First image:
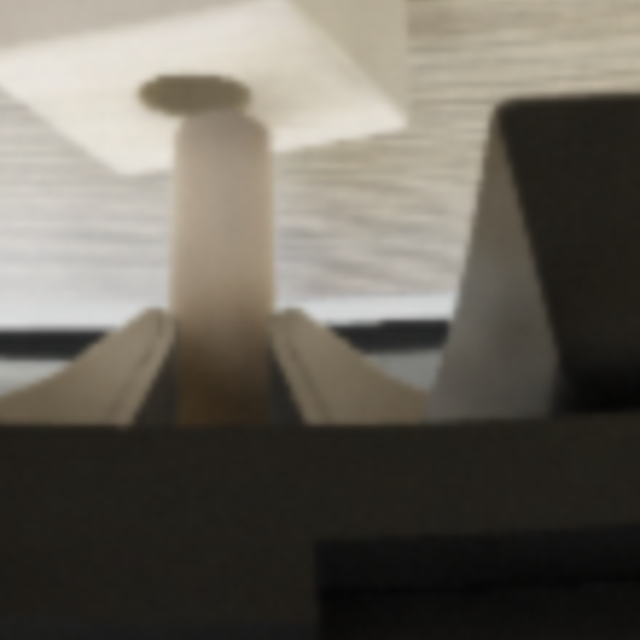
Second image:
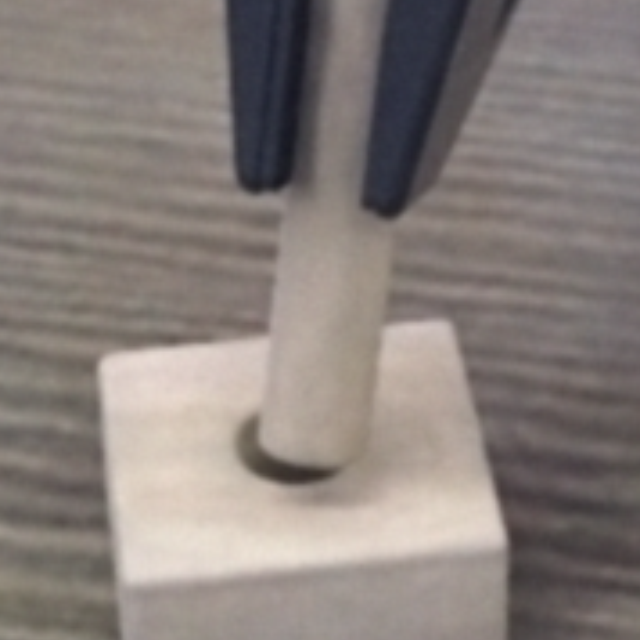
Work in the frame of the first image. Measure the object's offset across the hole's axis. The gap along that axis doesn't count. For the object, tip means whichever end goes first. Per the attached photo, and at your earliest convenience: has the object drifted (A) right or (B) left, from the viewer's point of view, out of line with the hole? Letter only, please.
A
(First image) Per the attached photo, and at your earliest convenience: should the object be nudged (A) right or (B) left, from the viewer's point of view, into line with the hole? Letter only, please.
B
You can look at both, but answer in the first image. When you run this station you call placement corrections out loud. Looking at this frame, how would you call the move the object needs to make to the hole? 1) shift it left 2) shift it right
1
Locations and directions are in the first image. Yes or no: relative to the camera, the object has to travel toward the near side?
Yes
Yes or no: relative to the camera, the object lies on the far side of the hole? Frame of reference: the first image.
Yes
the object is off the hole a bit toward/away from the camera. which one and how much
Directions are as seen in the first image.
away, 3.4 mm
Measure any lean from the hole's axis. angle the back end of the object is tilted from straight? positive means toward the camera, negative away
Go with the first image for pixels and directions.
+21°
